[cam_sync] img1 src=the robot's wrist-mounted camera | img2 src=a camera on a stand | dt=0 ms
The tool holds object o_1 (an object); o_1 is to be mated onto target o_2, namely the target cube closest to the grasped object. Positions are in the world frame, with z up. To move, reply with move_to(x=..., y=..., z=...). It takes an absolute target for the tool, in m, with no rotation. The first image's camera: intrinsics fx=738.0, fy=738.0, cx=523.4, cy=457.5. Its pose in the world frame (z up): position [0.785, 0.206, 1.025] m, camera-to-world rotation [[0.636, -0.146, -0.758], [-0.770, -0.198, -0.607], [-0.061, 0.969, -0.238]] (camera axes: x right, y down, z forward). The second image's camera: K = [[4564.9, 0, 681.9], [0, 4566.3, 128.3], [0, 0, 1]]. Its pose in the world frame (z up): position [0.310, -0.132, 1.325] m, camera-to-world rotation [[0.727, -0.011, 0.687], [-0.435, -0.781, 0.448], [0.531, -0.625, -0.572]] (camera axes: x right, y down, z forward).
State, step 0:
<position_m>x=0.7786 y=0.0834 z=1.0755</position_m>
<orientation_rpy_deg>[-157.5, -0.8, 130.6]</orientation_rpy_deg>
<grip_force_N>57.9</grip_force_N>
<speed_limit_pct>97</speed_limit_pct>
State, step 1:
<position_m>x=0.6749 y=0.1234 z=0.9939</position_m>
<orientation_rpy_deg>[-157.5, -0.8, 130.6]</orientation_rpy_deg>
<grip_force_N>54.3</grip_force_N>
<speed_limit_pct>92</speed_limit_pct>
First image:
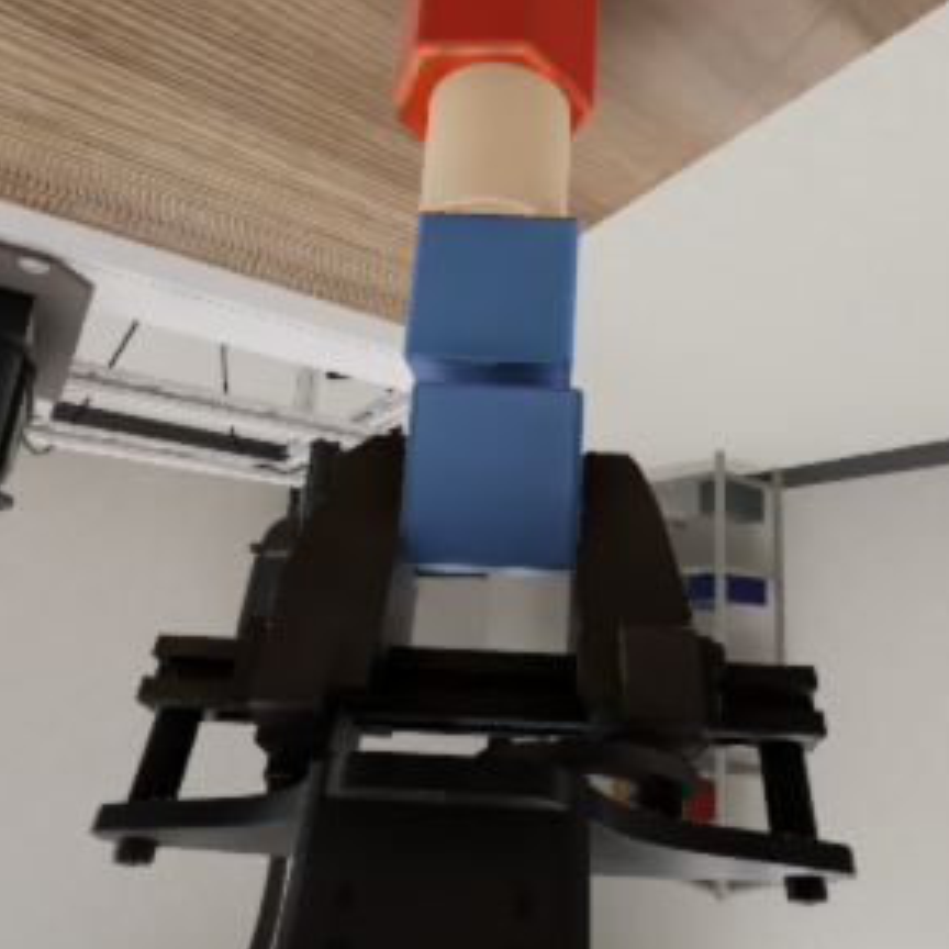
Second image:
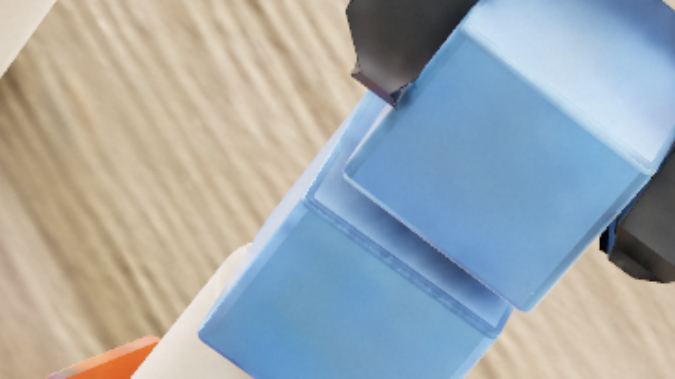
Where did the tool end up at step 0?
x=0.7786 y=0.0834 z=1.0755
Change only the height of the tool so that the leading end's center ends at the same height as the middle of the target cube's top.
move_to(x=0.6749, y=0.1234, z=0.9897)
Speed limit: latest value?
92%
